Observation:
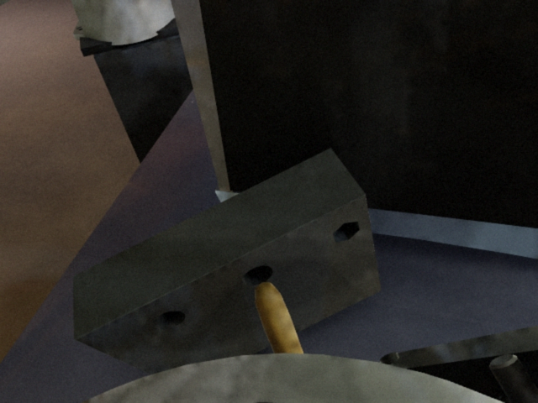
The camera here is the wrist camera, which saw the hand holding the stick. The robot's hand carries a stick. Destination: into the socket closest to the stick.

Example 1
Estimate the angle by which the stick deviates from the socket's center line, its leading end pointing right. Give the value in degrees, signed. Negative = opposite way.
0.6

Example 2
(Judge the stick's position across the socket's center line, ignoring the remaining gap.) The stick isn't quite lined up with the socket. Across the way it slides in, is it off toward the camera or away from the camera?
toward

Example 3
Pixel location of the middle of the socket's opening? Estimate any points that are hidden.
(257, 275)

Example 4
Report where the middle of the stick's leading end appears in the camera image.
(262, 284)

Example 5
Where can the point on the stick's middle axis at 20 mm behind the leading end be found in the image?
(276, 320)

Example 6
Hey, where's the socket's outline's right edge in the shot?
(272, 269)

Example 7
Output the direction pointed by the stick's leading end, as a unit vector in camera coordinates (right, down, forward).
[-0.33, -0.68, 0.66]

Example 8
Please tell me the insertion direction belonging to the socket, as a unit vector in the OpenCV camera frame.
[-0.34, -0.68, 0.65]

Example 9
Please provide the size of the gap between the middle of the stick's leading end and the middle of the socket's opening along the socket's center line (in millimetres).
7.0

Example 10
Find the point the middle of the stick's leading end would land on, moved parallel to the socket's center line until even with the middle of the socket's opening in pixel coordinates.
(257, 272)

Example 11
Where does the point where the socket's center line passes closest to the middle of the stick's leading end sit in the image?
(262, 287)

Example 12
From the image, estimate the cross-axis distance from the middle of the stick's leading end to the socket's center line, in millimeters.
2.7
